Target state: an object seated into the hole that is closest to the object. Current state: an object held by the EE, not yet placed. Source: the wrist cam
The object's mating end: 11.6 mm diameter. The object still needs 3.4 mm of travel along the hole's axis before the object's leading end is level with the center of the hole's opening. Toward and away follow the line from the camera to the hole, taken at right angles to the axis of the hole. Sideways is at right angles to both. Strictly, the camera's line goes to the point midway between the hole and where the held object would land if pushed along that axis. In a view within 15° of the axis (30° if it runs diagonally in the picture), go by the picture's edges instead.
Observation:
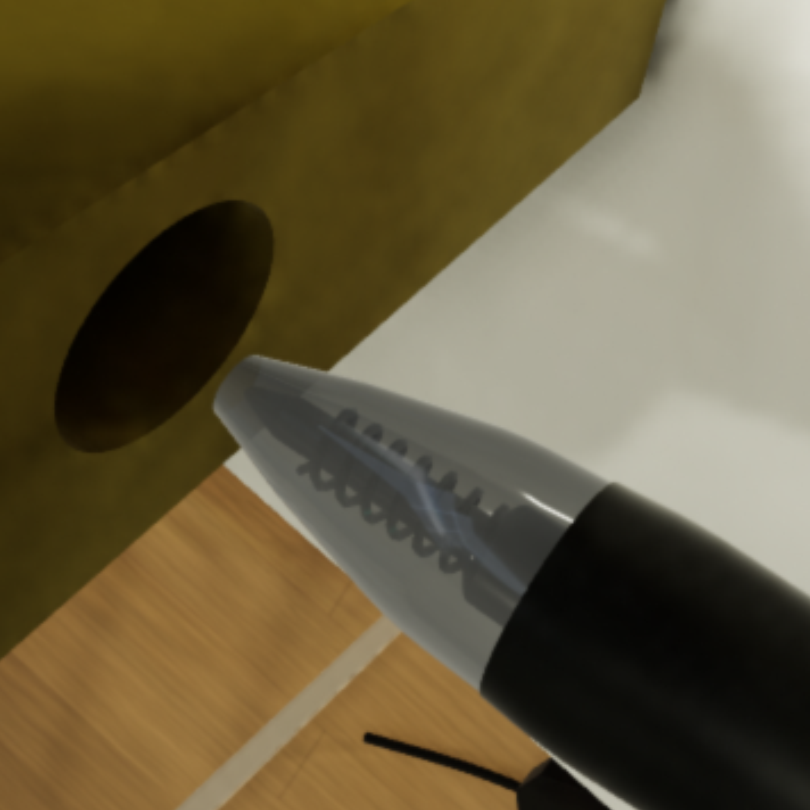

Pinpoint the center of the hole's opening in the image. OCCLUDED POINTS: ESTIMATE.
[172, 326]

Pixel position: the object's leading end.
[237, 384]

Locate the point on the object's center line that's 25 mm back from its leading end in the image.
[687, 674]

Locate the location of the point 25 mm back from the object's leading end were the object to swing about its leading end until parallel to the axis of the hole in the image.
[684, 679]

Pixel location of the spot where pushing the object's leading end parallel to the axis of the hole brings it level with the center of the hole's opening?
[181, 347]

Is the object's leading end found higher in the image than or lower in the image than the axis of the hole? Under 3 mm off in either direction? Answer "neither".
neither

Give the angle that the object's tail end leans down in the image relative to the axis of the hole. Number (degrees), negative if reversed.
-1

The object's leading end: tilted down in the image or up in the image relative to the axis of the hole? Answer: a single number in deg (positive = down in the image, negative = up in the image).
1

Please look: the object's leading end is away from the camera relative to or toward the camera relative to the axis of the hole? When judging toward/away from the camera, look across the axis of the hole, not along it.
away

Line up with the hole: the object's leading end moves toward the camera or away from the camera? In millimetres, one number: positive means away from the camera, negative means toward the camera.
-2

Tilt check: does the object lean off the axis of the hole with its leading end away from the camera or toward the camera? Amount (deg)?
toward, 1°
